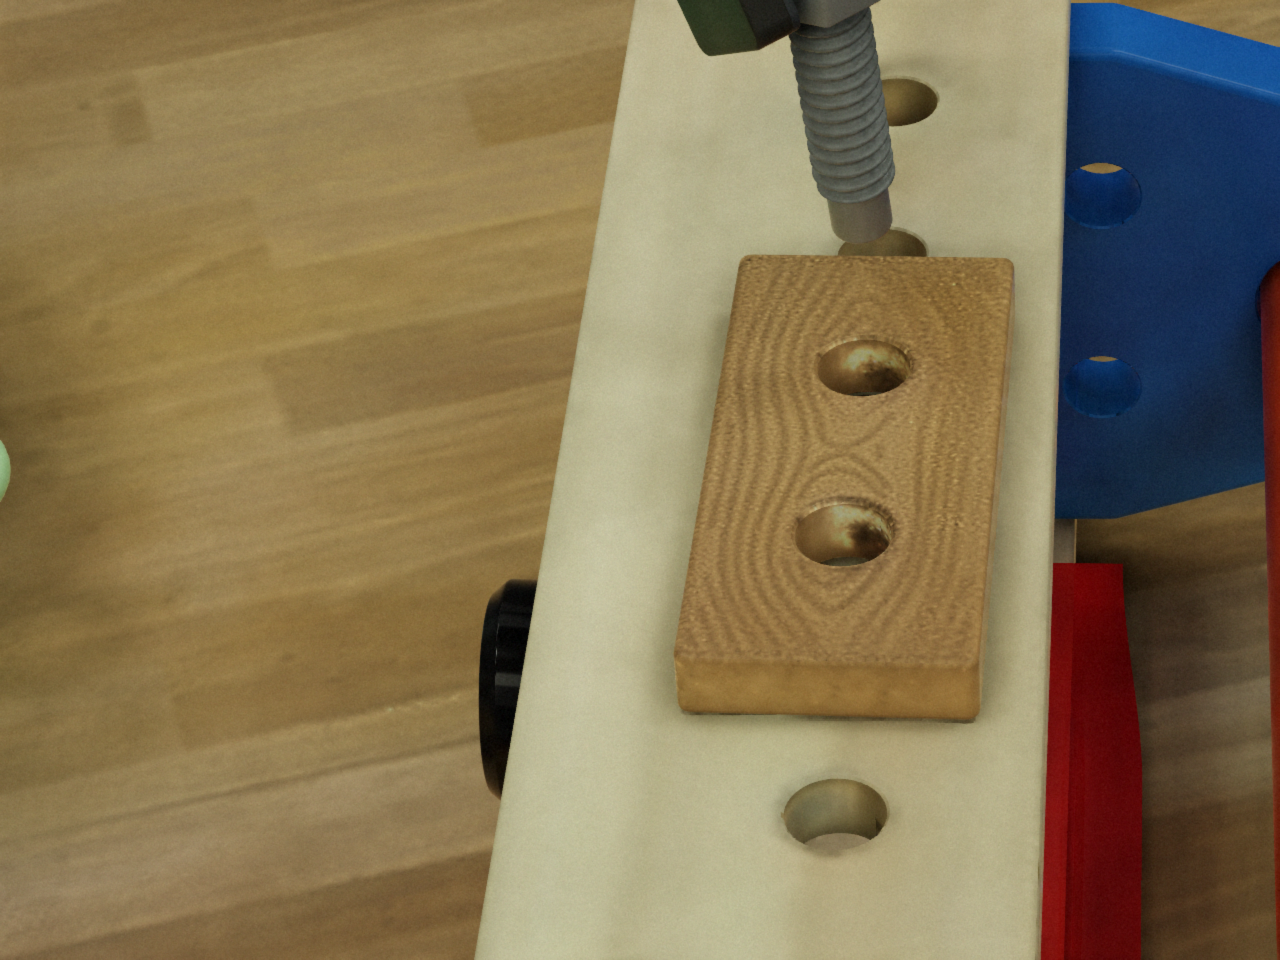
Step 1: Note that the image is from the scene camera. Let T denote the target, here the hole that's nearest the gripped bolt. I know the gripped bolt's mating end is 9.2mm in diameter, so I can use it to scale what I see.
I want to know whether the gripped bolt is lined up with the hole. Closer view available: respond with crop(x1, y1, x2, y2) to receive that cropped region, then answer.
crop(660, 0, 1210, 550)
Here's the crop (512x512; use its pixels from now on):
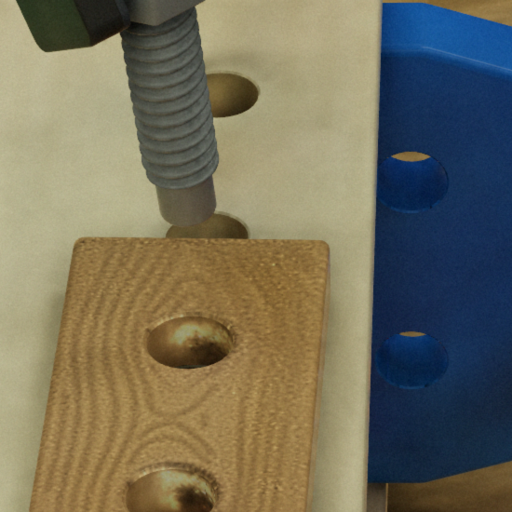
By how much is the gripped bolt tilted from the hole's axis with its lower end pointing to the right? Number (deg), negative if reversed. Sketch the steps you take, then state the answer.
Lower end at [188, 209]
30 mm back along its center line: [162, 52]
If it were straight, that would be at [180, 39]
The difference has a component of 18.0 px to the left
At about 7.03 px/mm, that's 18.0 / 7.03 = 2.6 mm
Its rear end leans asin(2.6 / 30) = 5° that way, so its lower end points to the right
=> 5
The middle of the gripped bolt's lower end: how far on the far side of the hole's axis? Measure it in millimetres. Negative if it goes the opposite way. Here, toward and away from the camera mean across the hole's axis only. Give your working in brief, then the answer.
Lower end at [188, 209], hole at [189, 339]
Gap along the axis ≈ 25.7 mm
Pushed straight in, it lands at [195, 347]
Its miss has a component of 7.5 px nearer to the camera
Scale that way ≈ 4.06 px/mm
Offset = 7.5 / 4.06 = 1.8 mm
=> -1.8
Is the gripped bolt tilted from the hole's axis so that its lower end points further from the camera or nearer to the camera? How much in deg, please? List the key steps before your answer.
If it were straight, the gripped bolt would be seen about 54° from end-on
It's seen about 49° from end-on
Its rear end leans 54 - 49 = 5° nearer to the camera, so its lower end points further from the camera
=> 5 degrees further
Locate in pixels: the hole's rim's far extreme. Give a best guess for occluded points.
[188, 313]
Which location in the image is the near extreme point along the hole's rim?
[190, 366]
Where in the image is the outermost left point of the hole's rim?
[146, 342]
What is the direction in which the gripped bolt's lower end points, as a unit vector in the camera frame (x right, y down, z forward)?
[0.16, 0.71, 0.69]
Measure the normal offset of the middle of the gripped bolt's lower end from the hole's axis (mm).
2.0
